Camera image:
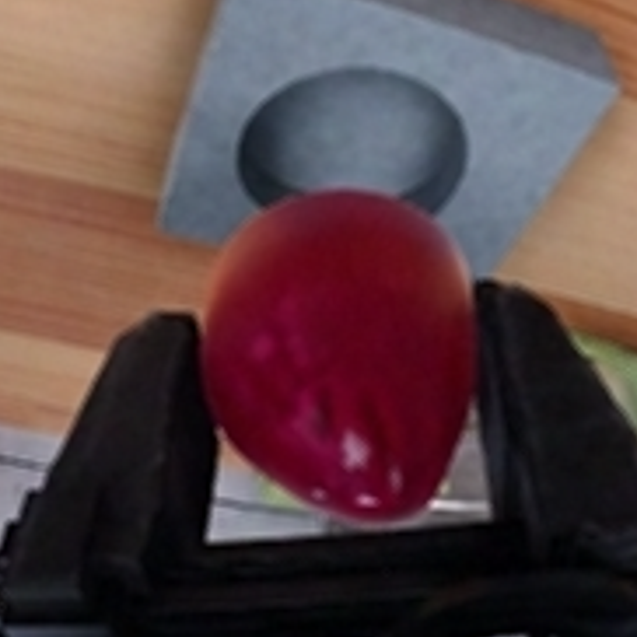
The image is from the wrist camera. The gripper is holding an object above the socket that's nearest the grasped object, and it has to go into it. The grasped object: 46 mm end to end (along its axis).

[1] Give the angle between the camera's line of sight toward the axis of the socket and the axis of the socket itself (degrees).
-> 40.7

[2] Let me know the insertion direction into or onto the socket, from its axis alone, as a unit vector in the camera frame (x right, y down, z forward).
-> [0.00, -0.77, 0.63]

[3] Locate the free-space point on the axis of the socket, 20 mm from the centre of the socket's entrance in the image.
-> [356, 238]

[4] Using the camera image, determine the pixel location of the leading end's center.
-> [339, 304]

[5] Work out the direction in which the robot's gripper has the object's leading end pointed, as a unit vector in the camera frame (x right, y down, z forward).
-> [0.03, -0.57, 0.82]

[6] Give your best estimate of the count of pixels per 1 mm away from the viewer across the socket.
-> 4.1

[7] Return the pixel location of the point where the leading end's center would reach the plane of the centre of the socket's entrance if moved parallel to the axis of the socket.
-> [335, 164]

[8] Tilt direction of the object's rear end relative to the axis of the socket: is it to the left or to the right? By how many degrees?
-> 0.4° left

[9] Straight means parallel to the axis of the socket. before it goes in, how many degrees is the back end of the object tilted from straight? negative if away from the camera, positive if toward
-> +16.3°

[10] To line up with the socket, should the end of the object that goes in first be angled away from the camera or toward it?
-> toward

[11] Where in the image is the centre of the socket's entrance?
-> [353, 161]

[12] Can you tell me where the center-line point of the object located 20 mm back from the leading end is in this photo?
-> [339, 381]

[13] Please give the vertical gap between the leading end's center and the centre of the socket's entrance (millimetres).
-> 34

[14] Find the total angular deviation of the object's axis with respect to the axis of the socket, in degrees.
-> 16.3
